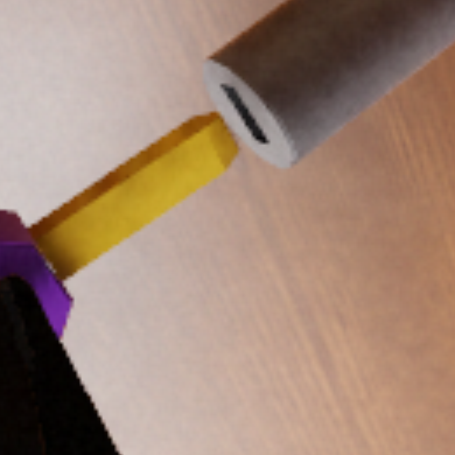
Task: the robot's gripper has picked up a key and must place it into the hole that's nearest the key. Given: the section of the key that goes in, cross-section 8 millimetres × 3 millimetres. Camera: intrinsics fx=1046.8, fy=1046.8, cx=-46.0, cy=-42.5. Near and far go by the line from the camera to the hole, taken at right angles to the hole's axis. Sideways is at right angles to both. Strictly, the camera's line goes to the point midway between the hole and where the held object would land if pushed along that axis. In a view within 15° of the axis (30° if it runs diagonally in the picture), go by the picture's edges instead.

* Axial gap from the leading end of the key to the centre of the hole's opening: 4.8 mm
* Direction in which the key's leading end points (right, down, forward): [0.84, -0.55, 0.05]

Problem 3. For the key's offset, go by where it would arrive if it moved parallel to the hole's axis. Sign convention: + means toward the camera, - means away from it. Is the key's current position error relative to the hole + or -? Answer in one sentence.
The error is +.

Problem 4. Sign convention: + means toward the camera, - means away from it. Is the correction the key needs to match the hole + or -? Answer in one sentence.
The correction is -.
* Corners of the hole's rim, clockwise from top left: (219, 84), (233, 86), (271, 145), (256, 141)
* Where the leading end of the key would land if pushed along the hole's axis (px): (258, 108)

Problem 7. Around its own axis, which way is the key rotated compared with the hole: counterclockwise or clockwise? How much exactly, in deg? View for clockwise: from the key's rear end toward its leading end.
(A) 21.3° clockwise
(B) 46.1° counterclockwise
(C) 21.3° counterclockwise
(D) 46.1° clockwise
A

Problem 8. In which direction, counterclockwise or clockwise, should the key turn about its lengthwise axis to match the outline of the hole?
Counterclockwise
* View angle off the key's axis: 80.1°

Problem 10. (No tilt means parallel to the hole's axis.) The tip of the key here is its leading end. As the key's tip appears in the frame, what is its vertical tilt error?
Tip tilted down
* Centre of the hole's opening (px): (245, 114)
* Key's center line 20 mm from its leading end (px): (95, 221)
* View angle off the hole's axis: 72.4°
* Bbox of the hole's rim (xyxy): [219, 84, 271, 145]

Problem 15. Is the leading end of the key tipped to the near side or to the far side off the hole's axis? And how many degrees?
6.5° to the near side

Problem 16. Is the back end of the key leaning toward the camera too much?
No
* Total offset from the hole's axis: 5.9 mm
